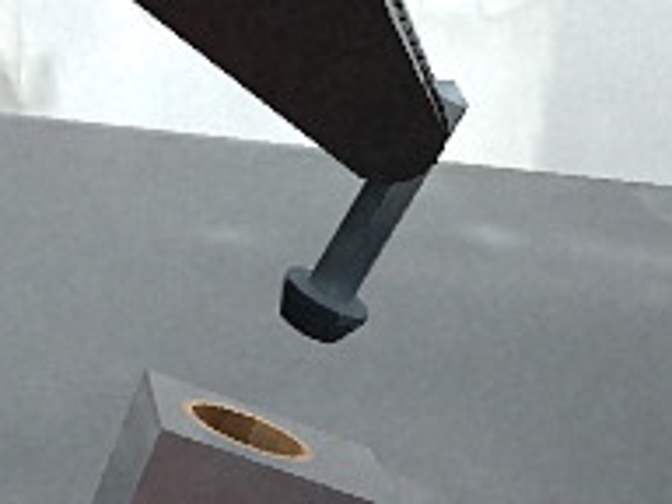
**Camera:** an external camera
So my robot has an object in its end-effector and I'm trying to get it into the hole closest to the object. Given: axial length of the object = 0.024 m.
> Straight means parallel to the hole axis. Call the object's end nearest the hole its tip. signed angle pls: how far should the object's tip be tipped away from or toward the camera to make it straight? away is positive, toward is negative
-9°
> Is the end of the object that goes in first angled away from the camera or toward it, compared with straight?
away
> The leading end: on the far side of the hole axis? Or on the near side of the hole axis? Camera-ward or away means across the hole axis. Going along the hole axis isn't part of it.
far side
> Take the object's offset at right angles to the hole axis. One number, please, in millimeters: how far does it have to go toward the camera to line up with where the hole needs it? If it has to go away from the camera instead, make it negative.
+4.6 mm
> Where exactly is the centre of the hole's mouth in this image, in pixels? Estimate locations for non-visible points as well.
[248, 430]
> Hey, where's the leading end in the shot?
[305, 330]
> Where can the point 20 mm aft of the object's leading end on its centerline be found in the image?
[429, 120]
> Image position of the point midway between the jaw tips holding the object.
[439, 191]
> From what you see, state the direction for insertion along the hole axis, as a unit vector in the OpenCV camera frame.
[-0.38, 0.88, 0.27]
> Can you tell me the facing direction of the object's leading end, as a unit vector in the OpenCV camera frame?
[-0.48, 0.78, 0.40]
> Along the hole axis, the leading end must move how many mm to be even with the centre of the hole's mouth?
8.5 mm
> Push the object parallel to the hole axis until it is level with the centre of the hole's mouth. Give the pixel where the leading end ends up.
[266, 423]
